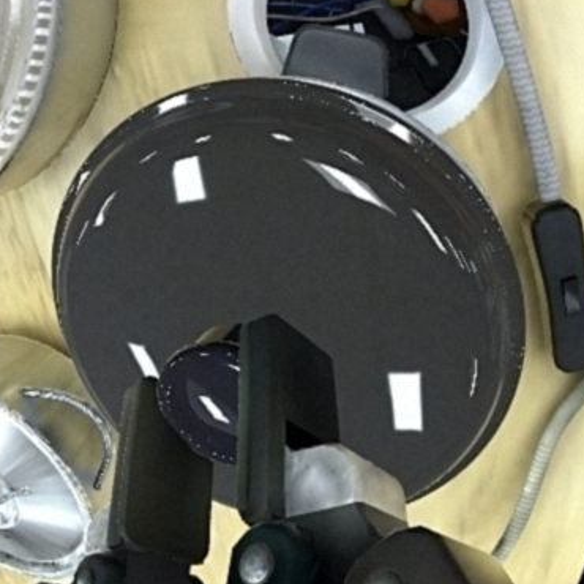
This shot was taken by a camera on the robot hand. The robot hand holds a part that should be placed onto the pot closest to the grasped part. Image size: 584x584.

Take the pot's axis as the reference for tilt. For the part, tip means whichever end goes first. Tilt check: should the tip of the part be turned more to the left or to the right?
left
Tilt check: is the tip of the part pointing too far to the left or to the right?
right
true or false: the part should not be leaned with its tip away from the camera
false
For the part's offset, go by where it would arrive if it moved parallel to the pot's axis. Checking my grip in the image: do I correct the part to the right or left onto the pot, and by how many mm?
Right, 1.0 mm
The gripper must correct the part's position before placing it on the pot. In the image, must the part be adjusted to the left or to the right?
To the right
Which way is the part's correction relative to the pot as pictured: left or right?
Right
